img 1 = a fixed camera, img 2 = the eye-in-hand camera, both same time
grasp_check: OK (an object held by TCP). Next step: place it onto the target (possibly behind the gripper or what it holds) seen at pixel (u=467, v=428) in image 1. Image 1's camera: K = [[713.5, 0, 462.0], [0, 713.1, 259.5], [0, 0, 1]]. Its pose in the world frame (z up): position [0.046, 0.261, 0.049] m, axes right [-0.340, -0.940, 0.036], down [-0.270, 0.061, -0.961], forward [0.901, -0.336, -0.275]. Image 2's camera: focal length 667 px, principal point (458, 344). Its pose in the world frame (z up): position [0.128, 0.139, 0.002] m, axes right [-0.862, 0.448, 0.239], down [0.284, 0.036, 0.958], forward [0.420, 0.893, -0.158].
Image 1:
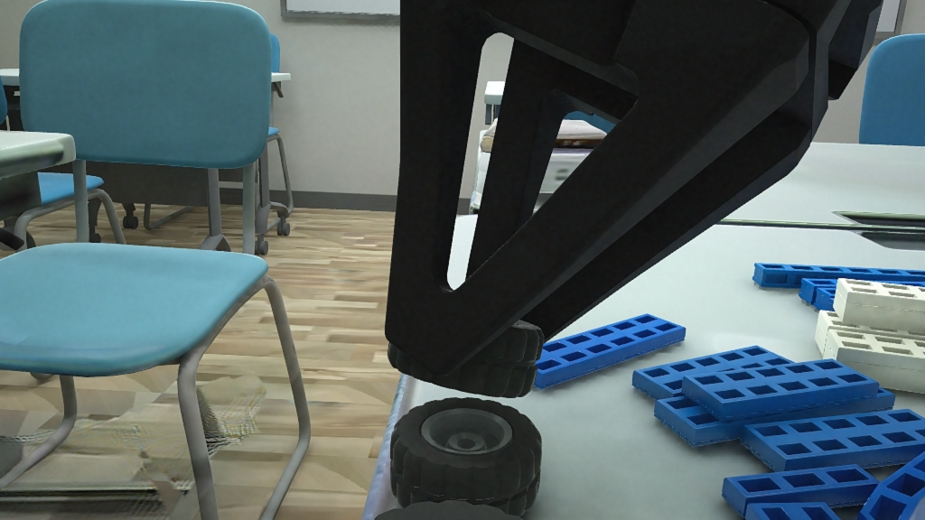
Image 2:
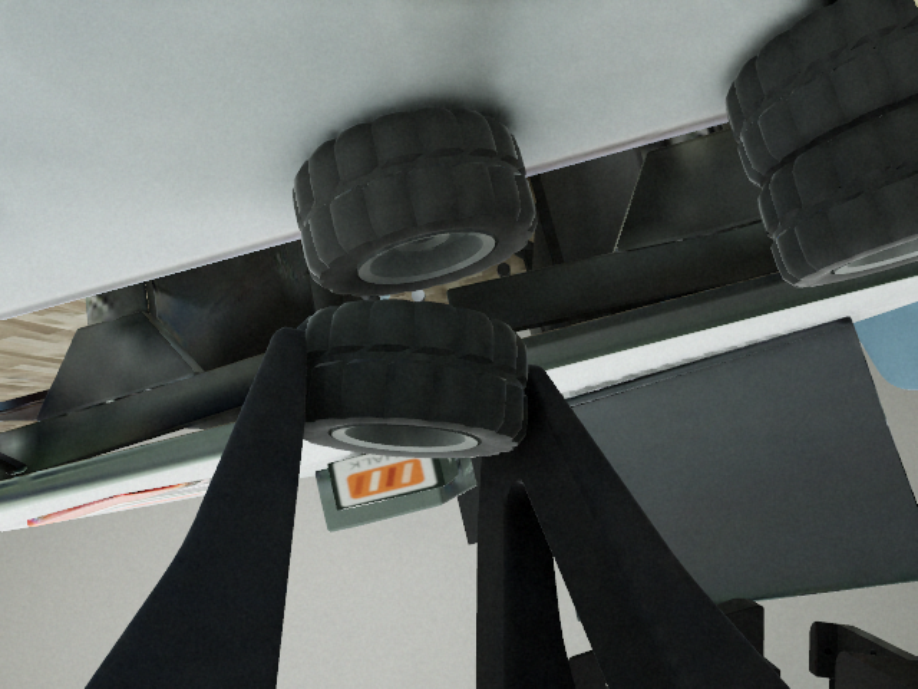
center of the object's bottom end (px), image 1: (458, 378)
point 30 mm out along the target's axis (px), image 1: (473, 285)
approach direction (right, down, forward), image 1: [-0.04, 0.96, 0.27]
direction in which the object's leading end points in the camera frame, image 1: [-0.22, 0.98, 0.01]
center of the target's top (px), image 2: (428, 262)
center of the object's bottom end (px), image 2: (412, 337)
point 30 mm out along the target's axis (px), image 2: (484, 492)
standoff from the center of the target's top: 8.5 mm
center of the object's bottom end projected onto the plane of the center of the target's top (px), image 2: (398, 276)
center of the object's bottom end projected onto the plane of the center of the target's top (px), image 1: (456, 416)
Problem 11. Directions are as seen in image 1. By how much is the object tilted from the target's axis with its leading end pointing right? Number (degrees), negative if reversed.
-10
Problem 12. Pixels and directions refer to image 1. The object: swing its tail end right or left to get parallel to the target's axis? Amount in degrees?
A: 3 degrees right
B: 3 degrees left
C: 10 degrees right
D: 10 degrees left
D
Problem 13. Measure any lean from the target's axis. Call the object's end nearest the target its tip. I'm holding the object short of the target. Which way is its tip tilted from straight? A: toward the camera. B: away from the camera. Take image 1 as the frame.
A
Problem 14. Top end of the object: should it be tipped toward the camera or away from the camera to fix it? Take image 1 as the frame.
toward
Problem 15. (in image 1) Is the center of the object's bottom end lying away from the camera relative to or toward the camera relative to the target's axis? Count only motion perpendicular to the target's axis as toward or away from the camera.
away
